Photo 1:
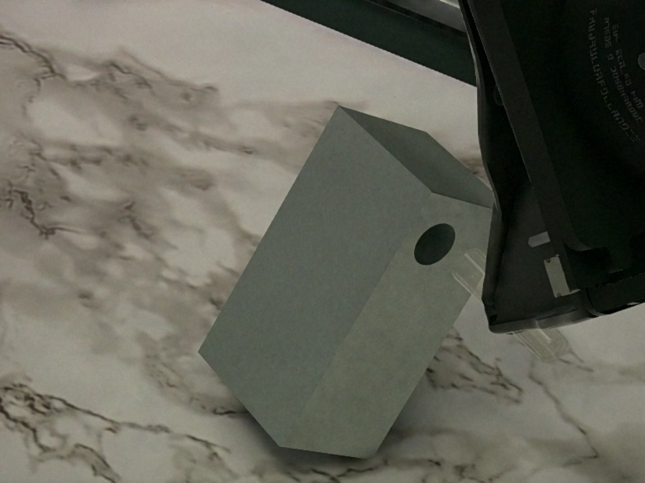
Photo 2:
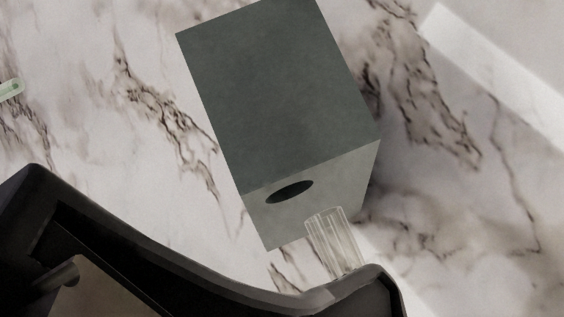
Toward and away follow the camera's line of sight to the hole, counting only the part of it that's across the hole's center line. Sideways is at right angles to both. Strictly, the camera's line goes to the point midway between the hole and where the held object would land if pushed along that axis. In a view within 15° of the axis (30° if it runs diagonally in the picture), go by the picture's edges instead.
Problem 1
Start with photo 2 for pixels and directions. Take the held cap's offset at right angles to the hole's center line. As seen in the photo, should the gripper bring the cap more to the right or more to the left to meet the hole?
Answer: It should bring it more to the left.
